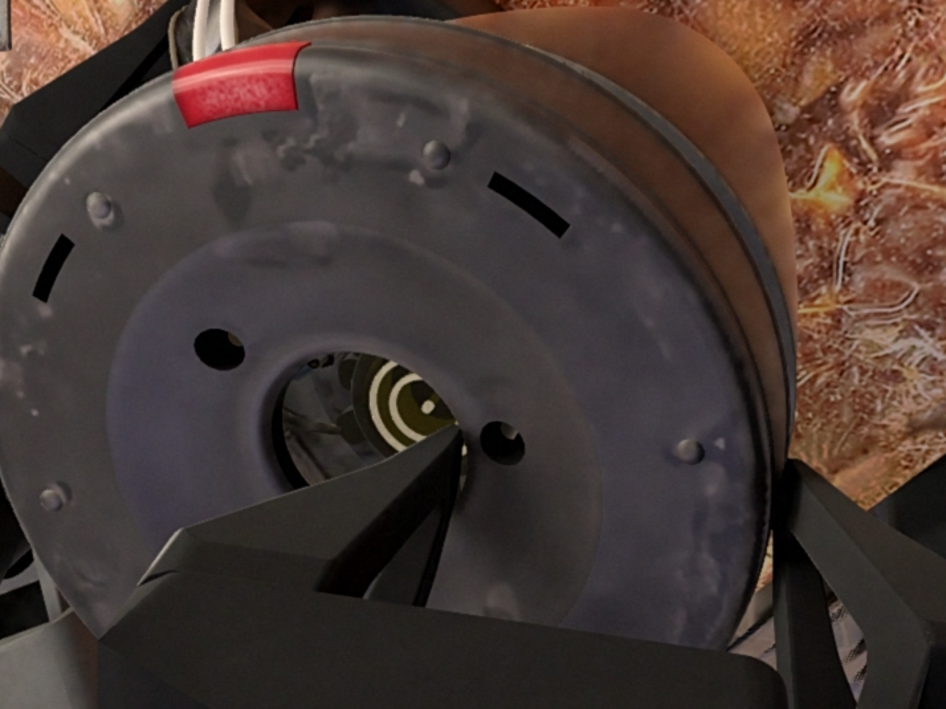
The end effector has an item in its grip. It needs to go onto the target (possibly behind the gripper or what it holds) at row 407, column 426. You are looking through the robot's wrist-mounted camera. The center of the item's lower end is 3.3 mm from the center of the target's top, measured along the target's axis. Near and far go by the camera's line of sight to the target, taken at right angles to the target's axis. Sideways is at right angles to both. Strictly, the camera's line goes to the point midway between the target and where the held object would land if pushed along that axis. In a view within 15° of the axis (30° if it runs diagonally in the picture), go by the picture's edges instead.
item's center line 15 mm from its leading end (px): (381, 430)
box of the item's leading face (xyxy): [73, 16, 788, 704]
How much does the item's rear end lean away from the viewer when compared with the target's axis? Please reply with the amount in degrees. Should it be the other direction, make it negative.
0
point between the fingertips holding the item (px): (621, 471)
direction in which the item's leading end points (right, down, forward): [0.17, -0.28, 0.94]
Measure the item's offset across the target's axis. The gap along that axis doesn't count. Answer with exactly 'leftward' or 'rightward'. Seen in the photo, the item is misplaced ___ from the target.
leftward
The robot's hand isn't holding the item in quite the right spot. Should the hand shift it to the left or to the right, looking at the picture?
It should shift it to the right.
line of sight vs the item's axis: 36°
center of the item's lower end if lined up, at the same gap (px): (420, 415)
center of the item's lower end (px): (412, 394)
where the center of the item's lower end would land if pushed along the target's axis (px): (418, 387)
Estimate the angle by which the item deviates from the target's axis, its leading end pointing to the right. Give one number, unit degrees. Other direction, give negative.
0
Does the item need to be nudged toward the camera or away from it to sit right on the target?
Away from it
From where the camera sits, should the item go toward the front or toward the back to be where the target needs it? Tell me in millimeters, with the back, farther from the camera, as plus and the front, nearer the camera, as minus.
+3 mm
